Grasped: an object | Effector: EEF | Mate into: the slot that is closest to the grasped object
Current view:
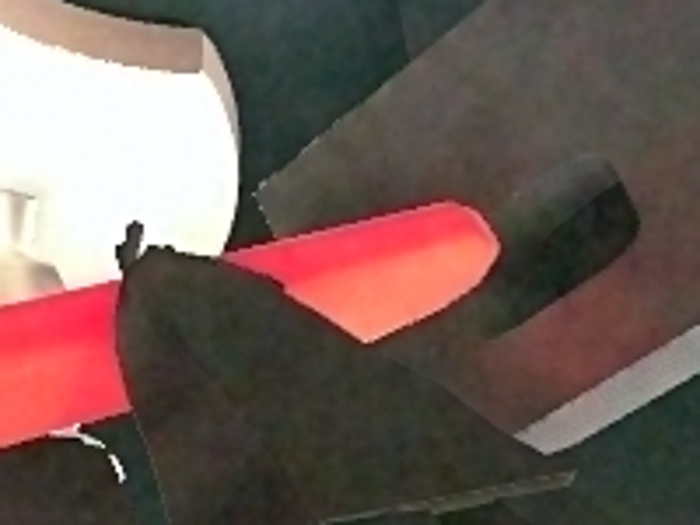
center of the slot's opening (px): (533, 248)
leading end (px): (456, 263)
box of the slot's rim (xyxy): [439, 152, 637, 341]
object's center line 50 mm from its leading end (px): (92, 338)
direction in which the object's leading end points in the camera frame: [0.60, -0.13, 0.79]
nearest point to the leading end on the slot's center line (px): (522, 250)
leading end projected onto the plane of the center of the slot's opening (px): (468, 261)
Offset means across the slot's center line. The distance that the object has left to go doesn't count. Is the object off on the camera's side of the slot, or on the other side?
the other side
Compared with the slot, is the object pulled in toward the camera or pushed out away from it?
Pushed out
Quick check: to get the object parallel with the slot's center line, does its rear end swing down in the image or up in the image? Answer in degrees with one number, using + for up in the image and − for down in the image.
+1.5
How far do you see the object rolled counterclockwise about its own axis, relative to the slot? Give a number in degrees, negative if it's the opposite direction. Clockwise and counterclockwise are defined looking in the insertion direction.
+5.2
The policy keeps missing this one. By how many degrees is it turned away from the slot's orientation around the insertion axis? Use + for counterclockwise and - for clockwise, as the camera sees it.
5.2°
